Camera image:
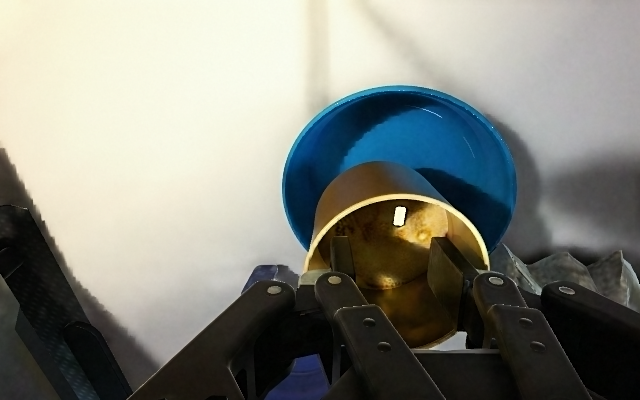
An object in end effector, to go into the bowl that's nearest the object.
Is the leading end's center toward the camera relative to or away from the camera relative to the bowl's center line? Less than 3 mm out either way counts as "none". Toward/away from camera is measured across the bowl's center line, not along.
away
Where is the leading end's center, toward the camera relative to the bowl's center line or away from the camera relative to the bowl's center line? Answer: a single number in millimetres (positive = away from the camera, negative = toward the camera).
+8.2
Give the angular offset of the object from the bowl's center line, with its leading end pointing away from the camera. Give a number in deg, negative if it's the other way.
+7
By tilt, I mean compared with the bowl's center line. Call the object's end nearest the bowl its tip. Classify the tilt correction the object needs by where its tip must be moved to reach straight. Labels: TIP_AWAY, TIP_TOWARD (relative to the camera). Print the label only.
TIP_TOWARD
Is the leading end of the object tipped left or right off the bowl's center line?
left
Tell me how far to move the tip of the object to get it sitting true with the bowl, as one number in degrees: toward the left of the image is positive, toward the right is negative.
-9°
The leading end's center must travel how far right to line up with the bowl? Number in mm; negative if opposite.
+7.3
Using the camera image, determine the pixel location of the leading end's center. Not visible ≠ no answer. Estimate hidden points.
(377, 222)
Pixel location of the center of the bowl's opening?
(392, 202)
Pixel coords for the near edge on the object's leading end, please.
(378, 160)
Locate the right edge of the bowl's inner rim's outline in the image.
(510, 207)
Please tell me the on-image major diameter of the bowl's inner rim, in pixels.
226
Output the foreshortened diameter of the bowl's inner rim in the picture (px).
196
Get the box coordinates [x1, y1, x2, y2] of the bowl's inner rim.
[286, 91, 510, 287]
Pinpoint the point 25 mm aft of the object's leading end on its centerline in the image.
(384, 245)
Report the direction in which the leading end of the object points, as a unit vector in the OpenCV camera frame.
[0.01, -0.37, 0.93]
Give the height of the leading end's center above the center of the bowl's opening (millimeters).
6.9
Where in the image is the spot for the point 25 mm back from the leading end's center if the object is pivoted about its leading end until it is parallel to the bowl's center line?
(375, 250)
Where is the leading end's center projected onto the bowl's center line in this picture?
(392, 209)
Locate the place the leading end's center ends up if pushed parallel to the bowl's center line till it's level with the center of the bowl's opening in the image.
(378, 215)
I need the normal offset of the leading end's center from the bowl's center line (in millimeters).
11.0
